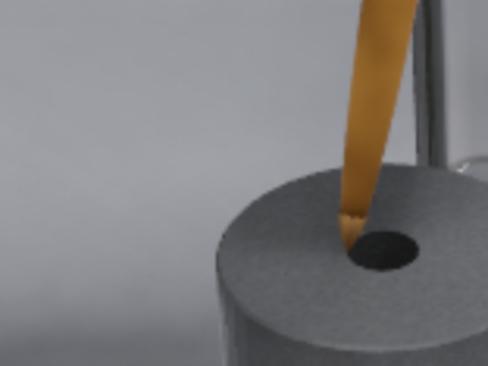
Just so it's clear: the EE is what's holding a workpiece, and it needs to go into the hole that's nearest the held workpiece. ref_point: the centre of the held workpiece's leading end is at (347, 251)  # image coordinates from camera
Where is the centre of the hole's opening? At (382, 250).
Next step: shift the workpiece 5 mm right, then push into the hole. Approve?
Not yet. Tilt the workpiece's back end 10° left and 5° closer to the camera, pivoting on its lower end. Then make that move, and push it straight in.
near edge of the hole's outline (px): (383, 271)
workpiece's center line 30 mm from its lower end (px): (380, 59)
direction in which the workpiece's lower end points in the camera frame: [-0.18, 0.86, 0.48]

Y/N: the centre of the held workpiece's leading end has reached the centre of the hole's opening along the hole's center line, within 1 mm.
yes
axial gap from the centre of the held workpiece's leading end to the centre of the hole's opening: 0 mm
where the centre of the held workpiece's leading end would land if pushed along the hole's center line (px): (347, 253)
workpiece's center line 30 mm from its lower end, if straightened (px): (340, 65)
